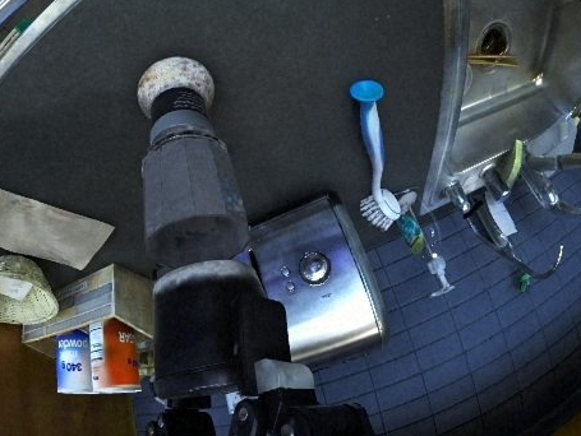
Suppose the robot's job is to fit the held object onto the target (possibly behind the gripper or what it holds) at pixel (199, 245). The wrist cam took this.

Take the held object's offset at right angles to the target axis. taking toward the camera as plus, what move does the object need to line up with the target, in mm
+16.8 mm

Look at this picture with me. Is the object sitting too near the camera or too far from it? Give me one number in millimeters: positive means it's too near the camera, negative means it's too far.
-16.8 mm
